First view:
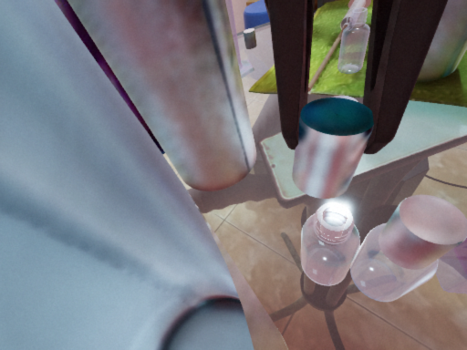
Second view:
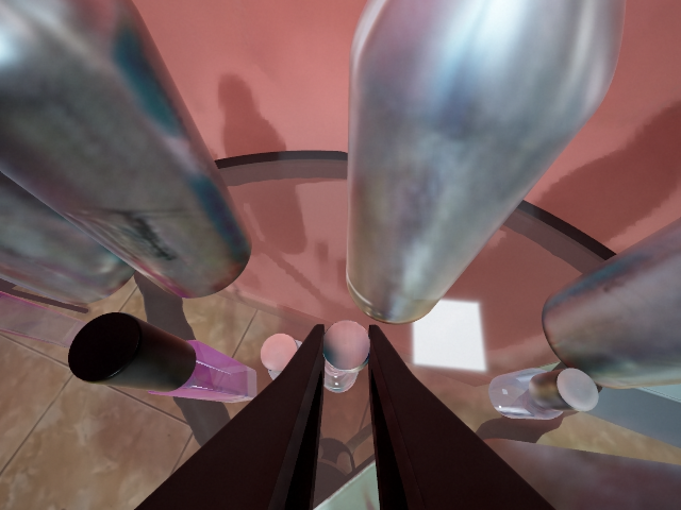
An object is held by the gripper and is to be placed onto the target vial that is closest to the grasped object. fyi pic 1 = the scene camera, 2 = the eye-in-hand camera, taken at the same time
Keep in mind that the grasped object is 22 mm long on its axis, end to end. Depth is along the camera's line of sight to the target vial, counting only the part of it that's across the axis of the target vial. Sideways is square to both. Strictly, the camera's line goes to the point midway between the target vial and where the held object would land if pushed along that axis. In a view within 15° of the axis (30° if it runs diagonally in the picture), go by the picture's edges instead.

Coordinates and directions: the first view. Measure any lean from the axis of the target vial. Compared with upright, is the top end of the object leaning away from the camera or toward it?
away
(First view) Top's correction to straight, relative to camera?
5° toward the camera.
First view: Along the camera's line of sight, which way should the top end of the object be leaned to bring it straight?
Toward the camera
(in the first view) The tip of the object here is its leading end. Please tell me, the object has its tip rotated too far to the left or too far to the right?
Too far to the left.
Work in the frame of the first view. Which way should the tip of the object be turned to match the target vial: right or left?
Right
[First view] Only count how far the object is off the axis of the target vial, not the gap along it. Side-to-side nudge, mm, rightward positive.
6.4 mm
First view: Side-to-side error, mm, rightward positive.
-6.4 mm
